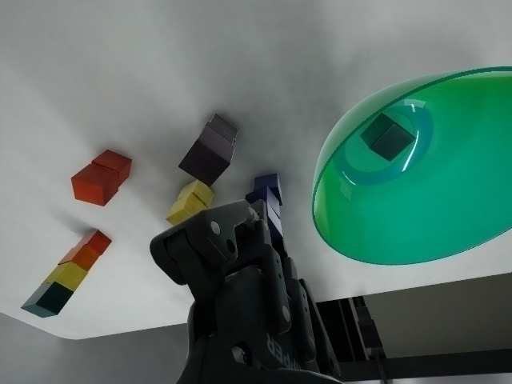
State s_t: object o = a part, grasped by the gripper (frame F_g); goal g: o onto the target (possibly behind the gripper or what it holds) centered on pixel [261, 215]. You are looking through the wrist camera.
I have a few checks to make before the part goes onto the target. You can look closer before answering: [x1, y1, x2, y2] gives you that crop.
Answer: [200, 160, 300, 260]
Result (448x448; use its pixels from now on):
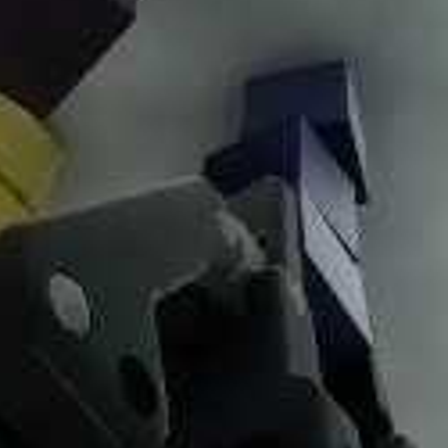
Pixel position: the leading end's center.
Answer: (275, 255)
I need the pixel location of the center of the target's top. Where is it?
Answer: (277, 248)
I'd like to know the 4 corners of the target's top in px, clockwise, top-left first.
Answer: (191, 231), (298, 183), (361, 264), (257, 306)
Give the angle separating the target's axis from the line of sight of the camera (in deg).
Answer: 43
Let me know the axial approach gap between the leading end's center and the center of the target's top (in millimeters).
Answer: 7
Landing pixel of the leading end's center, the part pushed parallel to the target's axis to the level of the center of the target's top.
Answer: (275, 231)
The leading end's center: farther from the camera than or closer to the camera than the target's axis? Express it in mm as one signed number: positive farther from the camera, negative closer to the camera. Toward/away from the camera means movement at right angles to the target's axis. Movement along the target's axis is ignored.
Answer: -5
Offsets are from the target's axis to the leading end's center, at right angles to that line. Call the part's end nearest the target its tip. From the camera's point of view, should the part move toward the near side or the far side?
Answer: Toward the far side.
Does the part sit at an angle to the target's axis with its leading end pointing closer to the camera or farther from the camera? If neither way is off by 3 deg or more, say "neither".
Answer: farther
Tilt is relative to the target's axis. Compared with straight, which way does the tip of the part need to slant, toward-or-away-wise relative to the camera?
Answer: Toward the camera
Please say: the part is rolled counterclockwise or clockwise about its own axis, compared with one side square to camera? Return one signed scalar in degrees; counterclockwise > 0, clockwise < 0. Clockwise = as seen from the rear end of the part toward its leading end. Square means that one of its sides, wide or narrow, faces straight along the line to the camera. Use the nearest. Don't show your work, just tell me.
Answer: +29
